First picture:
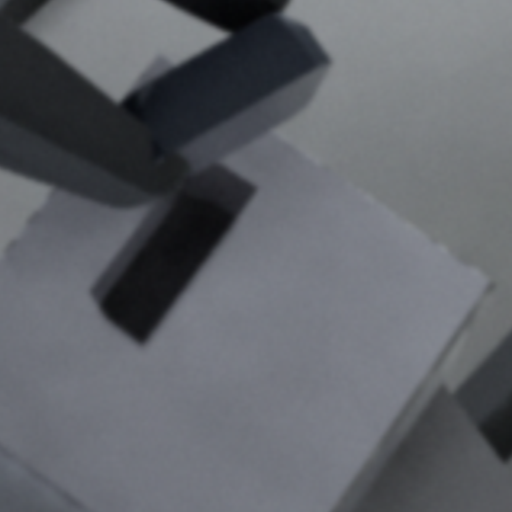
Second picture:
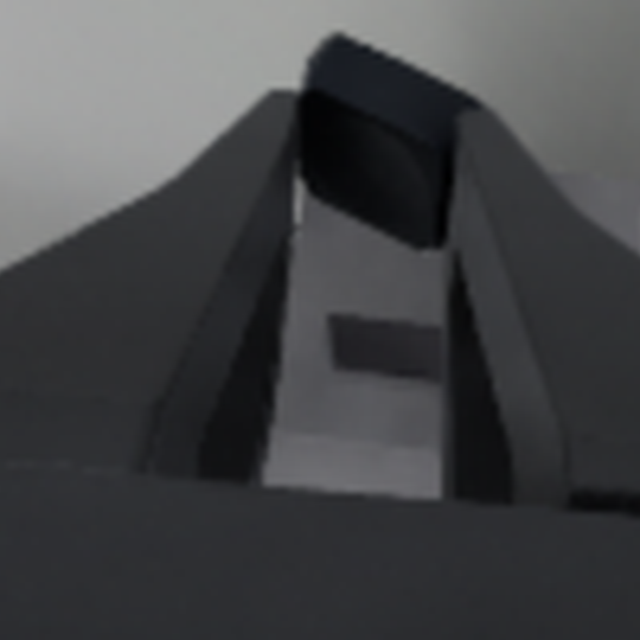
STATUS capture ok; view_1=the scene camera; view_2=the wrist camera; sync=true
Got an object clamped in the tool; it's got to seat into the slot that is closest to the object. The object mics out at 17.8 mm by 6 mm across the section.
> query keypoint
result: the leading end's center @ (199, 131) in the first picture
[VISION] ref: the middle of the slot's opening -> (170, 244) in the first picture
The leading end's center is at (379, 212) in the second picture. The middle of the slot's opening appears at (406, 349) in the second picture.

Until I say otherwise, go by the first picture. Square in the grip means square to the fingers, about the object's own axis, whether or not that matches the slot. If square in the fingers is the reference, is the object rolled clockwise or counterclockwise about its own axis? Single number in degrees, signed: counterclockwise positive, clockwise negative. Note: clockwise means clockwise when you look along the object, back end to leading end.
-29
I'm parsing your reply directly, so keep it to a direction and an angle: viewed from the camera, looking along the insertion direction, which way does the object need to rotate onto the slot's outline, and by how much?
counterclockwise 23°
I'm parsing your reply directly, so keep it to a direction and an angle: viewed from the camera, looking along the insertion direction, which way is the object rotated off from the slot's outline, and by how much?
clockwise 23°
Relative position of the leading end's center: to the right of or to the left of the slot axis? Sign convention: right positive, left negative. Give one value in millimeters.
0.3
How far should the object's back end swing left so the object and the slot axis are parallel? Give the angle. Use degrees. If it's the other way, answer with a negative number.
3
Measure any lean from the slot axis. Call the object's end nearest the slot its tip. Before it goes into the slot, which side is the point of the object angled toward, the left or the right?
It's angled toward the left.
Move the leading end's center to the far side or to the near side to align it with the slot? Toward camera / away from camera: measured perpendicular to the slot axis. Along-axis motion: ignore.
Near side
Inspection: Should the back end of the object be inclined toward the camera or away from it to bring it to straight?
The back end should be inclined 6° away from the camera.
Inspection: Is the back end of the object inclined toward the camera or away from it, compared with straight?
The back end is inclined 6° toward the camera.
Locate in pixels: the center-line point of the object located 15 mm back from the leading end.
(217, 89)
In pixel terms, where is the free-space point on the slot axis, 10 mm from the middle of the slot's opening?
(177, 211)
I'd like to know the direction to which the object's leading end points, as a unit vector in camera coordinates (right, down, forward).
[-0.11, 0.34, 0.93]
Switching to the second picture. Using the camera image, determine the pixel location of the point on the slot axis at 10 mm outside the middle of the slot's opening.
(403, 301)
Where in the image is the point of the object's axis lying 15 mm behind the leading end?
(387, 110)
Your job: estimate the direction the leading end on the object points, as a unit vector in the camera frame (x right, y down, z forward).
[-0.01, 0.66, 0.75]
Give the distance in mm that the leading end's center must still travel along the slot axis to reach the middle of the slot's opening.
26.9 mm
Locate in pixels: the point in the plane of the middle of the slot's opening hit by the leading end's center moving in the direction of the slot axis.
(389, 351)
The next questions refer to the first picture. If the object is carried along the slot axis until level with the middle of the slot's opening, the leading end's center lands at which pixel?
(178, 227)
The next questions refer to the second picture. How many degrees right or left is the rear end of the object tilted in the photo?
5° right.
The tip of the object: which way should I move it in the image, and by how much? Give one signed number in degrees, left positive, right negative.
-5°
